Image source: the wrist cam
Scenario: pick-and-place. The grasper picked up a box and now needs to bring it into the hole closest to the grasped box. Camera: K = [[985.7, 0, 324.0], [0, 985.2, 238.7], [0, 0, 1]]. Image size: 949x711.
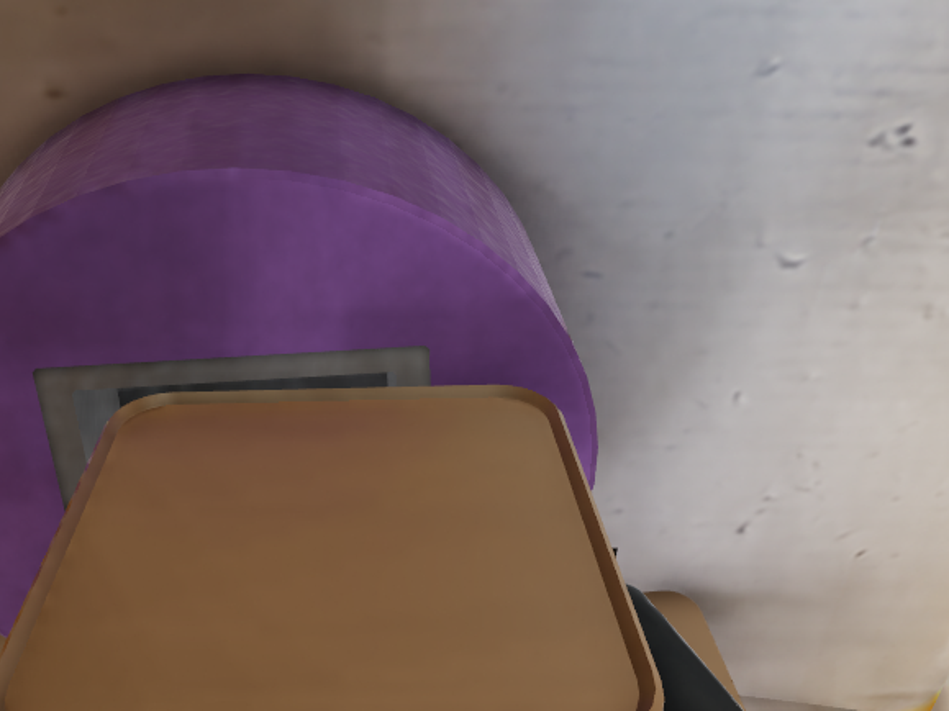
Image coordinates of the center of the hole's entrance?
(246, 488)

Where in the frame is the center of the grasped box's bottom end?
(340, 541)

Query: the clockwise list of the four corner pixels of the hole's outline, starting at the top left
(68, 391), (398, 371), (403, 574), (114, 590)

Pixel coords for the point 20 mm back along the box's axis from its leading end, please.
(336, 677)

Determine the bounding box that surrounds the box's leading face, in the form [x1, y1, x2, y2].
[135, 378, 533, 681]

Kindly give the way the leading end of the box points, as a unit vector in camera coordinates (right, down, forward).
[0.03, -0.35, 0.94]

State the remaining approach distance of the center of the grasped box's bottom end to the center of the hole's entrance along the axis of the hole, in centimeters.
3.35 cm

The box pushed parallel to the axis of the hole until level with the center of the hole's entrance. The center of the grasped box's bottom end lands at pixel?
(331, 363)

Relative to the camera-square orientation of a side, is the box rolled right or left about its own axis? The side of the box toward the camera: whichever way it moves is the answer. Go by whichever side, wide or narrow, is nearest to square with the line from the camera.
left

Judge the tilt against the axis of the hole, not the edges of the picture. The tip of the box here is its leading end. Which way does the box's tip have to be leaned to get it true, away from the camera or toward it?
Toward

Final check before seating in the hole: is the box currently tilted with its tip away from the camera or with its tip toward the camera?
It is tilted with its tip 8° away from the camera.

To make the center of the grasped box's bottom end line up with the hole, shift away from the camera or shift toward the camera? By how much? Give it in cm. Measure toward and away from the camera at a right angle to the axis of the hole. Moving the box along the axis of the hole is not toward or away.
away, 2.38 cm

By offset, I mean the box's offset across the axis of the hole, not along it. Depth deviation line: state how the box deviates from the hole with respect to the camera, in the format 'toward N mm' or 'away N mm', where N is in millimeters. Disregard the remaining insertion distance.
toward 23.8 mm

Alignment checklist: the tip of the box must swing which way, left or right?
left

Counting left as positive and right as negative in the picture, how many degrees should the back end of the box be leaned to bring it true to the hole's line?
-3°

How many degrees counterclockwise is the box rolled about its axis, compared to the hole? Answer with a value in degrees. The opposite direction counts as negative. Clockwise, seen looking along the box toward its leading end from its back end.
0
